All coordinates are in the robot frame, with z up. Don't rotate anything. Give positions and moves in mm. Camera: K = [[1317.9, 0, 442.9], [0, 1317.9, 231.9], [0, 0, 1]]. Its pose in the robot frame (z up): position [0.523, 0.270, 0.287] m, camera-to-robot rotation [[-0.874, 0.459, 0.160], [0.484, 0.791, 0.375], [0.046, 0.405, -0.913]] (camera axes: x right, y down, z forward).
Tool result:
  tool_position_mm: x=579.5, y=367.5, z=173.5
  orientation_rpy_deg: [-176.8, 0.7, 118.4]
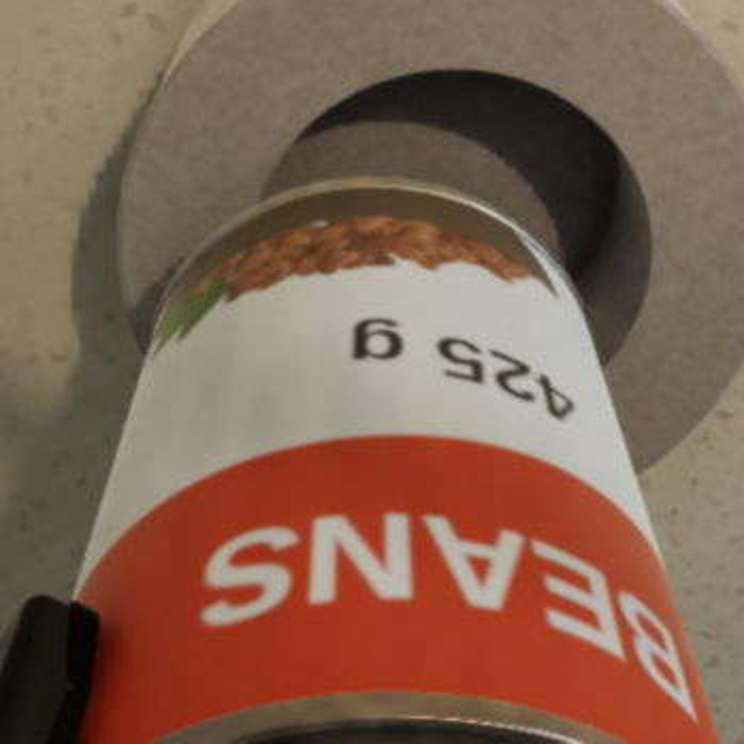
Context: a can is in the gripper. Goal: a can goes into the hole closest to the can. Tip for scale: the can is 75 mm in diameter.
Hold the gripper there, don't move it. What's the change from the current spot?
x=0.0, y=0.0, z=0.0
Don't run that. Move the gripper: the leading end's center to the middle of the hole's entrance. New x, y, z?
x=563.5, y=369.2, z=140.1
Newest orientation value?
[-176.8, 0.7, 118.4]
